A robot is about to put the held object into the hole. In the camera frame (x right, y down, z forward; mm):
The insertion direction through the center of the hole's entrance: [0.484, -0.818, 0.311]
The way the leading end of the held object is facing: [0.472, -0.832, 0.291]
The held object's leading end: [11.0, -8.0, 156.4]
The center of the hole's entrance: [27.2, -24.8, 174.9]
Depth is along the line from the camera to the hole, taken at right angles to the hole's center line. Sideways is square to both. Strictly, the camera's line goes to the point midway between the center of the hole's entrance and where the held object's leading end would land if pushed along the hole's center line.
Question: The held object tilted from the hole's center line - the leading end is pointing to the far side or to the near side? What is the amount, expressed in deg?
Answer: near side, 1.3°

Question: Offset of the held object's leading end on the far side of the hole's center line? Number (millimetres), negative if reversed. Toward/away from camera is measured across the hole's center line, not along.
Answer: -10.8

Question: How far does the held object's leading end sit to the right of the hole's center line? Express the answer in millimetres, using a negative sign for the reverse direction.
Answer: -4.8

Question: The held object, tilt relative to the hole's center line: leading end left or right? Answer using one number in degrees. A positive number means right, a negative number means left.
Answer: -0.9
